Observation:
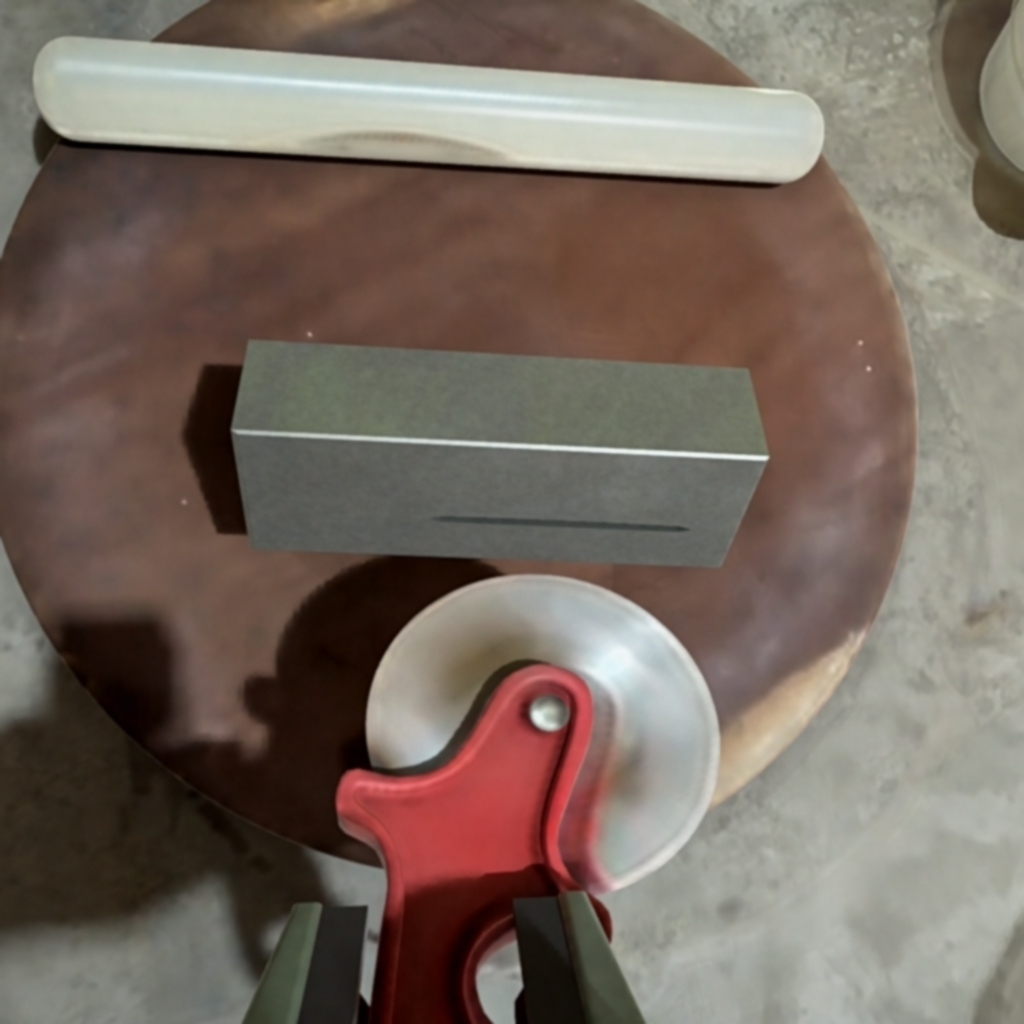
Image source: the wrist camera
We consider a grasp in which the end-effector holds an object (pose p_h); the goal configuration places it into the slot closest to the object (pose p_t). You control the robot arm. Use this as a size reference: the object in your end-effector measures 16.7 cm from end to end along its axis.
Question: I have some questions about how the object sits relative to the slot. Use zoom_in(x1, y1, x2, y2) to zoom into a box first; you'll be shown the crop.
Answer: zoom_in(250, 430, 790, 970)
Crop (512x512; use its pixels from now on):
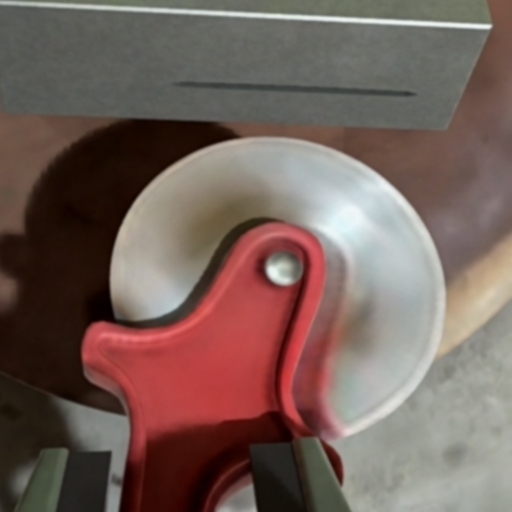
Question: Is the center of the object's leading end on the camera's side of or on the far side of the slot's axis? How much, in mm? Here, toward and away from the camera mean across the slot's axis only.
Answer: 1.0 mm to the far side
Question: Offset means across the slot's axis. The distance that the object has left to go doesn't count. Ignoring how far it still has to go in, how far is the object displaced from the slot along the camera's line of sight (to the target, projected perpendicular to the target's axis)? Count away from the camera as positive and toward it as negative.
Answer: +1.0 mm
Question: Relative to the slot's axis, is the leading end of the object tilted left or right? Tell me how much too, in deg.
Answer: 0°
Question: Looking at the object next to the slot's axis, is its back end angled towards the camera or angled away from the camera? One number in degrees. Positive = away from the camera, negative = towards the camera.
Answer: 0
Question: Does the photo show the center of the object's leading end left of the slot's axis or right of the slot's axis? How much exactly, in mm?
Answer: 5.9 mm left
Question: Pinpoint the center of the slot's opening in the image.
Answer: [295, 88]
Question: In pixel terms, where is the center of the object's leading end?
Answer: [272, 137]
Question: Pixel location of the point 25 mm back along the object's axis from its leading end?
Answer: [277, 231]
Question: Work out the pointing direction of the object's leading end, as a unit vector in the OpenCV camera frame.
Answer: [-0.03, -0.78, 0.63]
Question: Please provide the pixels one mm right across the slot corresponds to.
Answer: 4.2
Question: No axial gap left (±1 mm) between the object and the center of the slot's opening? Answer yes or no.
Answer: No
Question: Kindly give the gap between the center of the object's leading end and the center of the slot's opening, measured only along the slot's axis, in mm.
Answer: 13.1
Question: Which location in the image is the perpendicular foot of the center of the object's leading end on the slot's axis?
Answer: [298, 133]
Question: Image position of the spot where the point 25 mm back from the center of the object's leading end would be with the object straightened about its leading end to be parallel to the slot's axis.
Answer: [277, 231]
